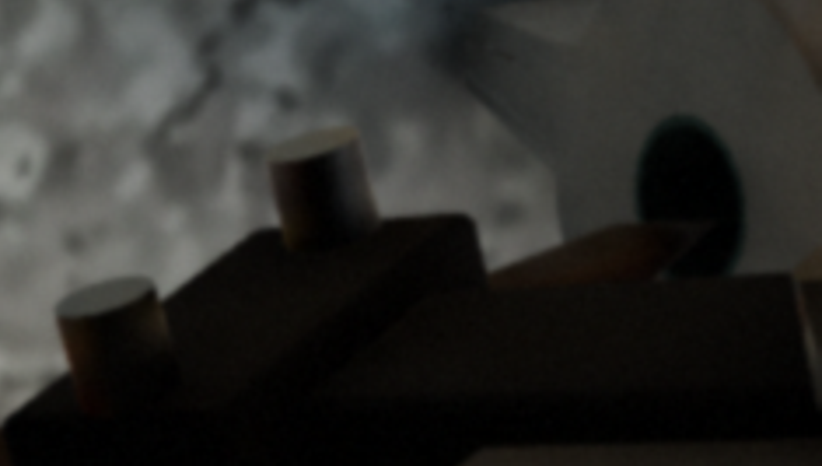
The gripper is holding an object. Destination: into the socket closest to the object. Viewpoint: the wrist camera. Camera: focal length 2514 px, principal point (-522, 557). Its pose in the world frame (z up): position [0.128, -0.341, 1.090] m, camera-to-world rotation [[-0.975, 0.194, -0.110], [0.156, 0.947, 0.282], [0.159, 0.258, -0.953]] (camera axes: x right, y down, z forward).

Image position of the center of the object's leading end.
(719, 221)
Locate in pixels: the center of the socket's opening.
(688, 205)
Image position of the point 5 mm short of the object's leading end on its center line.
(652, 247)
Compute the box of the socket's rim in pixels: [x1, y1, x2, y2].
[640, 124, 739, 284]
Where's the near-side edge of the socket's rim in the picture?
(738, 195)
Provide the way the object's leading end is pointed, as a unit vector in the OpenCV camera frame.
[0.93, -0.36, 0.04]
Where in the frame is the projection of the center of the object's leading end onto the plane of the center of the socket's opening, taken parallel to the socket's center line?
(736, 217)
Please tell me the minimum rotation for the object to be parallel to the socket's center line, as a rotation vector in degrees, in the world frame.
[0, -1, -11]
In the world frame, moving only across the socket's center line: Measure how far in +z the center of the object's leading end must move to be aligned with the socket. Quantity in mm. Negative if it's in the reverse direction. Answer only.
-5
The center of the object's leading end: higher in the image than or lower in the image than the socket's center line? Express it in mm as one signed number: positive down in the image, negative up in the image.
2
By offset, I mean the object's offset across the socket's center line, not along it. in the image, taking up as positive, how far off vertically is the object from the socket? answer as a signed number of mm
-2 mm
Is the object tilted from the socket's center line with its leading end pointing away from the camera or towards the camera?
Towards
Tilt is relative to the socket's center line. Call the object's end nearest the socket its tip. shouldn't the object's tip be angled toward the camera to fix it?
no
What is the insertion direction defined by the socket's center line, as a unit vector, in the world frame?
[-1.00, 0.00, 0.00]
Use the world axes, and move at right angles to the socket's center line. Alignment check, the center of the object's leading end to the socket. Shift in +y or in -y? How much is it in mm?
0 mm
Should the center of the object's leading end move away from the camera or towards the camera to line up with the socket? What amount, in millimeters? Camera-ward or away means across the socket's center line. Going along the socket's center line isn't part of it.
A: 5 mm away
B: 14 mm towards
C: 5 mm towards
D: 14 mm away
A
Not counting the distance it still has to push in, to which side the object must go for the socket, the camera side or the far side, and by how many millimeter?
To the far side, 5 mm.
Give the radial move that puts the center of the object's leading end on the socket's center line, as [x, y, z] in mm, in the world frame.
[0.0, -0.2, -5.4]
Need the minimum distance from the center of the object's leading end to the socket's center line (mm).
5 mm
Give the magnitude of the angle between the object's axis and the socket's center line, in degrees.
11 degrees
